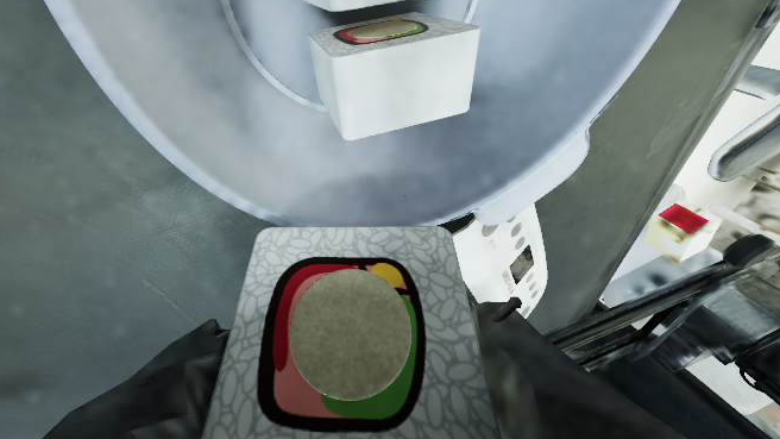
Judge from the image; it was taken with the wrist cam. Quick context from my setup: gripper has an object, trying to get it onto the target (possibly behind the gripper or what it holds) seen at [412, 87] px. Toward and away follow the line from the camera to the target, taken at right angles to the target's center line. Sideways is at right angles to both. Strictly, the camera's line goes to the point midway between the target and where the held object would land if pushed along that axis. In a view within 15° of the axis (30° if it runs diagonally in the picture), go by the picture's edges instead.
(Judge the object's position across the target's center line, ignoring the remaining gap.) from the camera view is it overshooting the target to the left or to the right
to the left

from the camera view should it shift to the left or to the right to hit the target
to the right

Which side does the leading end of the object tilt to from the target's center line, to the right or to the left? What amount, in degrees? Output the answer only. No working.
20.8° right

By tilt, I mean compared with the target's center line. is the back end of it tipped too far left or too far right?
left

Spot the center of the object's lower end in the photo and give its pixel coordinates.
(352, 169)

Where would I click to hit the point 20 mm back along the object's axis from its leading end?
(350, 244)

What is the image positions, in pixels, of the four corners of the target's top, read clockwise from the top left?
(337, 57), (483, 26), (471, 111), (349, 143)

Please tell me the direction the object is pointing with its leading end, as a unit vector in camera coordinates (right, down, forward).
[0.03, -0.74, 0.67]

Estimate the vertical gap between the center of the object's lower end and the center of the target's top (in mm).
10.6

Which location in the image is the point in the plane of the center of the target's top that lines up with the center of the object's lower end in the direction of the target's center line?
(341, 148)

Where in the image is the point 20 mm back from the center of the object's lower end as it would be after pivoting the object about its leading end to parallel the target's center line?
(383, 227)
